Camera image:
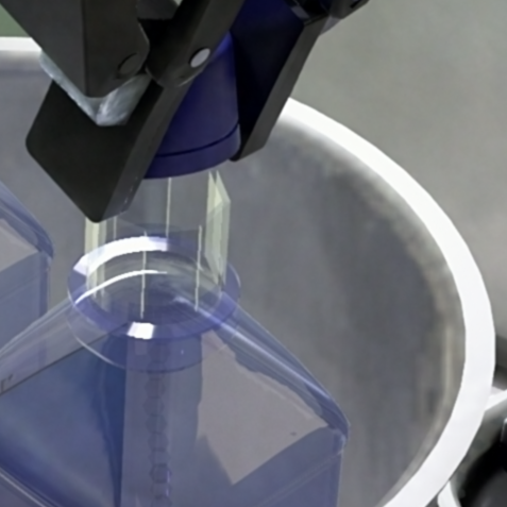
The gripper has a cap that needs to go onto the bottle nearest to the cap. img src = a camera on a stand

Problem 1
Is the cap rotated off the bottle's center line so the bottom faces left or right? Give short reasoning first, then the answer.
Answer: Bottom at [153, 147]
10 mm back along its center line: [150, 95]
If it were straight, that would be at [155, 101]
The difference has a component of 5.7 px left
At about 5.54 px/mm, that's 5.7 / 5.54 = 1.0 mm
Its upper end leans asin(1.0 / 10) = 6° that way, so its bottom points right
=> right
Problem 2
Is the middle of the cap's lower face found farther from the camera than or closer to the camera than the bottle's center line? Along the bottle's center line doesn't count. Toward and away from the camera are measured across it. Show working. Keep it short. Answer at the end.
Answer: Bottom at [153, 147], bottle at [158, 192]
Gap along the axis ≈ 6.2 mm
Pushed straight on, it lands at [151, 174]
Its miss has a component of 17.1 px farther from the camera
Scale that way ≈ 3.2 px/mm
Offset = 17.1 / 3.2 = 5.3 mm
=> farther
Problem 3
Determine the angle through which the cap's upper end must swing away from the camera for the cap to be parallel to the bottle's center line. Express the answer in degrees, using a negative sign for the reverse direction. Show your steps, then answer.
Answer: If it were straight, the cap would be seen about 55° from end-on
It's seen about 69° from end-on
Its upper end leans 69 - 55 = 14° farther from the camera, so its bottom points closer to the camera
=> -14
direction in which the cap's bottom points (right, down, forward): [0.05, 0.93, 0.36]
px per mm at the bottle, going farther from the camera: 3.2
